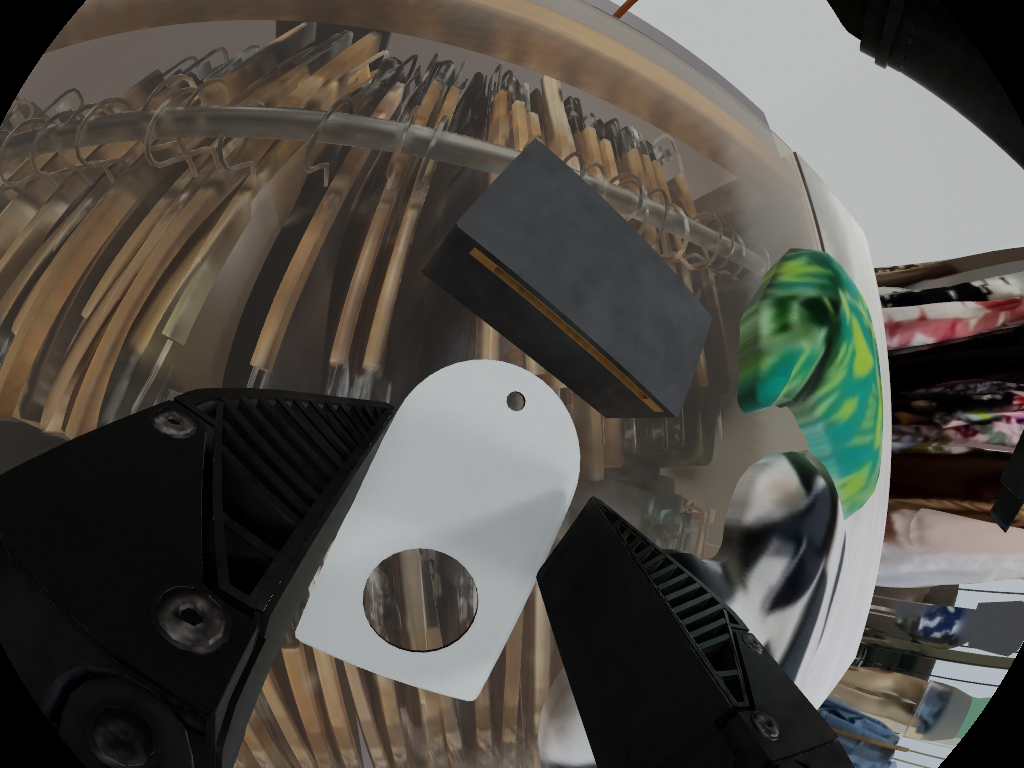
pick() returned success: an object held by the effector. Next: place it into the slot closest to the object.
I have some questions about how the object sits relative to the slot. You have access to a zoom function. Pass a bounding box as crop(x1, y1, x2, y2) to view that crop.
crop(240, 208, 800, 768)
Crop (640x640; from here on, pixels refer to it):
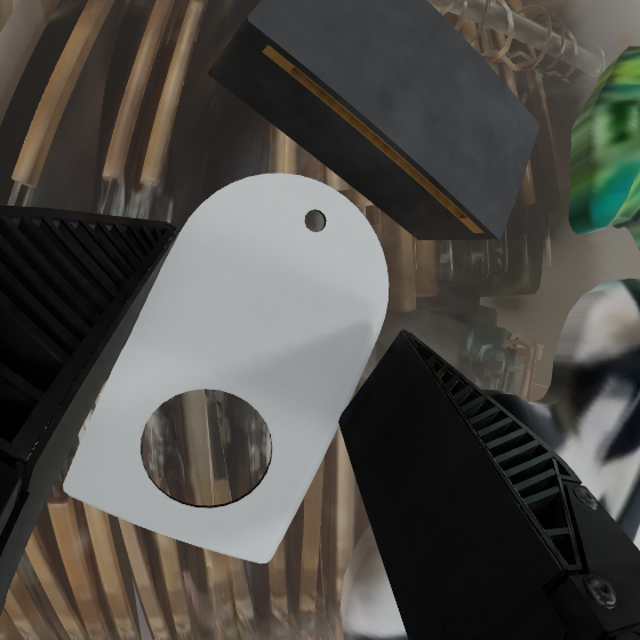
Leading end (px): (330, 187)
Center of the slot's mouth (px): (386, 149)
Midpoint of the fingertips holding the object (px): (264, 329)
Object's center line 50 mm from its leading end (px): (234, 391)
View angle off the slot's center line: 62 deg
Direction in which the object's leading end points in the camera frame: [0.41, -0.86, 0.30]
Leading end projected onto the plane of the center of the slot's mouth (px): (347, 158)
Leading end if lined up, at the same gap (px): (369, 182)
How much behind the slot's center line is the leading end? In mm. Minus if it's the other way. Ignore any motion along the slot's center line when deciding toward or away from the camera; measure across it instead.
+13.7
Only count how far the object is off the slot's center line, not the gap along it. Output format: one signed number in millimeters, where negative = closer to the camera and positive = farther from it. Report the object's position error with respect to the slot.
13.7
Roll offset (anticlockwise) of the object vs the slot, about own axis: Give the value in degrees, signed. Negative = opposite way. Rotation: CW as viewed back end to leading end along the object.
+9
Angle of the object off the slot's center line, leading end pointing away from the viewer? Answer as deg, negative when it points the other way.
-1
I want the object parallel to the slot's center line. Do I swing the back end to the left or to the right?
Left
